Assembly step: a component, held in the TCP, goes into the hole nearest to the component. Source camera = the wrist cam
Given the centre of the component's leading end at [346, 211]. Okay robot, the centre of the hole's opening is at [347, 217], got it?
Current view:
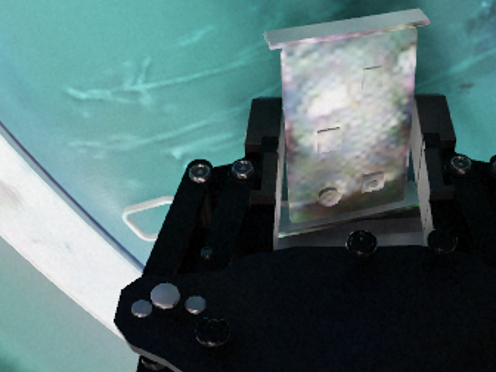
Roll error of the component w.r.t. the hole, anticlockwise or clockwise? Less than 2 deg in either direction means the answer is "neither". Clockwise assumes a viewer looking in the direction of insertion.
Anticlockwise
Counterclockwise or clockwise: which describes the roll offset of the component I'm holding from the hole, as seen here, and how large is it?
Counterclockwise, 15°.
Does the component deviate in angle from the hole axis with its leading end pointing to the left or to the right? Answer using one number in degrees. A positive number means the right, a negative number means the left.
-1
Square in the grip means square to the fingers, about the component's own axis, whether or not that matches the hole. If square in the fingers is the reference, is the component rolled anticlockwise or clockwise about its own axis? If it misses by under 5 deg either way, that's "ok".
Anticlockwise
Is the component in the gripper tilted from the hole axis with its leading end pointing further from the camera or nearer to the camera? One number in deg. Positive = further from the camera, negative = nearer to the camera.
-4
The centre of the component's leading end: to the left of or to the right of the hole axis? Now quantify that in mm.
0 mm
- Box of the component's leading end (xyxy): [266, 183, 425, 239]
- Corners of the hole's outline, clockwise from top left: [265, 201], [426, 194], [433, 230], [262, 237]
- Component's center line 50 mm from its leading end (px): [347, 71]
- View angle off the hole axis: 40 deg
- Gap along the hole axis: 3 mm
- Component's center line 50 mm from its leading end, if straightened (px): [343, 79]
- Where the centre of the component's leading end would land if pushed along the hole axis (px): [346, 216]
